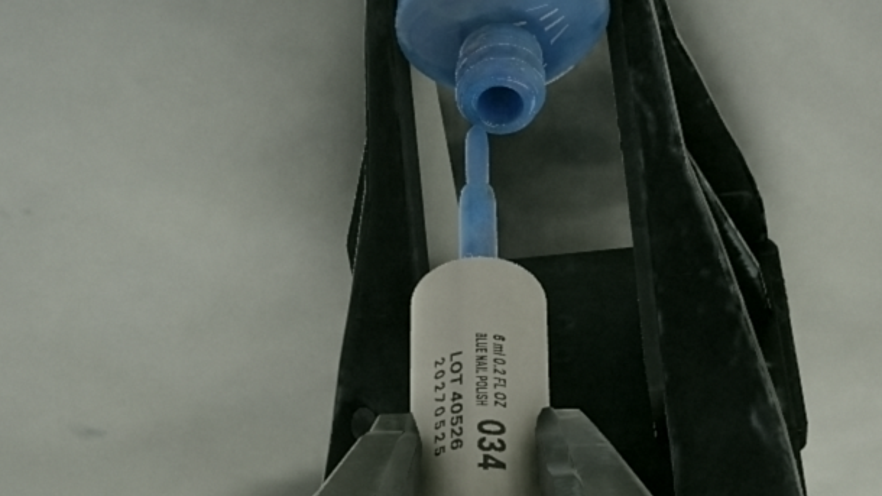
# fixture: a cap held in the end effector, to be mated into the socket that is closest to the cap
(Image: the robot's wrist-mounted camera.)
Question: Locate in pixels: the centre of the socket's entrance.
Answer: [500, 105]
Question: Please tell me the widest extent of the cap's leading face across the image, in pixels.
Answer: 20
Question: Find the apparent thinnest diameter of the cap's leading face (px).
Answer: 16
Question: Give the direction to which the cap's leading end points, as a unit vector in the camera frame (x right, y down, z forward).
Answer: [0.00, -0.77, 0.63]
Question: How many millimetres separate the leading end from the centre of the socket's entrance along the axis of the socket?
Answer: 1 mm
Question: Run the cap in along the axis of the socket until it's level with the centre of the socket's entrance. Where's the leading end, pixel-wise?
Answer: [476, 123]
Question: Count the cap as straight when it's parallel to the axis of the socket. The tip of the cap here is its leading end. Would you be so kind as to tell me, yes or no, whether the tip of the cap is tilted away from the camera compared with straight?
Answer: Yes
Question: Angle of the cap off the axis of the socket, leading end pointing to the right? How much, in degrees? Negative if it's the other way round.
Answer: -1.1
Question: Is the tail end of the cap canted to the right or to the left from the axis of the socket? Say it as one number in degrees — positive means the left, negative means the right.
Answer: -1.1
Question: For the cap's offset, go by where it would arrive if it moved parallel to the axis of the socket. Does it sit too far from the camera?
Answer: Yes.
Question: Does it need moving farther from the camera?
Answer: No.
